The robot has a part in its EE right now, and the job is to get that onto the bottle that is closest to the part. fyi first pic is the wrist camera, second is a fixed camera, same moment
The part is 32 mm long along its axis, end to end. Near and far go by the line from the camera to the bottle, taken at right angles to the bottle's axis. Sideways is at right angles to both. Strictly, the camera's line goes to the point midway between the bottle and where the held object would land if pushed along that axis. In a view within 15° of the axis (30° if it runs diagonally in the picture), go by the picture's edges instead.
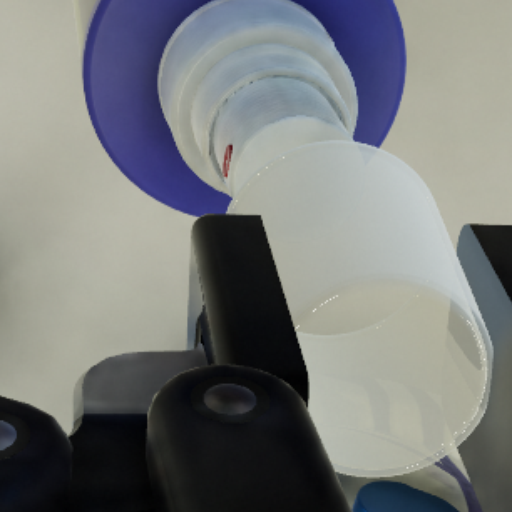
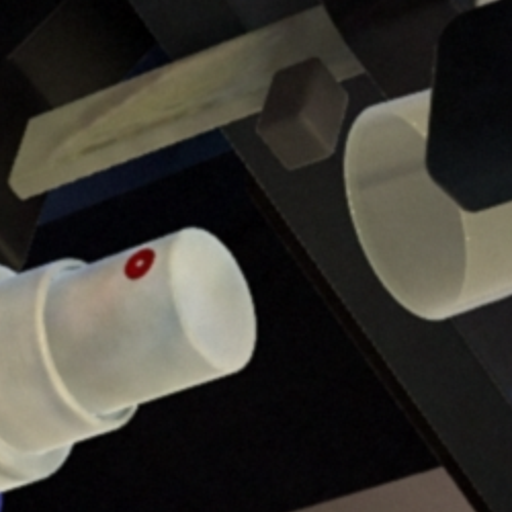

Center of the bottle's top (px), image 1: [298, 181]
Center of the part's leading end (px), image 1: [330, 242]
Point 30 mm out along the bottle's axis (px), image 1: [341, 273]
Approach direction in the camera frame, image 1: [0.00, -0.29, 0.96]
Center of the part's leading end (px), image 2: [407, 212]
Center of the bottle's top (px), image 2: [216, 298]
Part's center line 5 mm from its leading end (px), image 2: [446, 199]
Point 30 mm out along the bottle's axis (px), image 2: [442, 219]
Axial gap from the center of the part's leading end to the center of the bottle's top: 26.0 mm
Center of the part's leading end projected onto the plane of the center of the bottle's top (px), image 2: [214, 280]
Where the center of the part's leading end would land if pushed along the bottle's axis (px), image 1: [294, 166]
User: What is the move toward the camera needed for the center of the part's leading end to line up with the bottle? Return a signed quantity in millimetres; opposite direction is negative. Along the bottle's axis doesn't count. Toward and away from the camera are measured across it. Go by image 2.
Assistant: 0.9
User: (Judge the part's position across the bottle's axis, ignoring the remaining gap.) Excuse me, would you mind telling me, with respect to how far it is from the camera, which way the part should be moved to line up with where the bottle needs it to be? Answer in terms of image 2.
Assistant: Nearer the camera
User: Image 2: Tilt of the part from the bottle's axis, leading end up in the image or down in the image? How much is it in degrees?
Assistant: Up, 1°
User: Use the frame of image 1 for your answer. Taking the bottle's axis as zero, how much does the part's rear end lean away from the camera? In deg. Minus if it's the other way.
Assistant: 2
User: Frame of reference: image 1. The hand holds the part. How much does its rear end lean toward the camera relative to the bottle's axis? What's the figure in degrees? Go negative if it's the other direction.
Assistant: -2
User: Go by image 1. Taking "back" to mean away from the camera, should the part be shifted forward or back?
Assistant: back
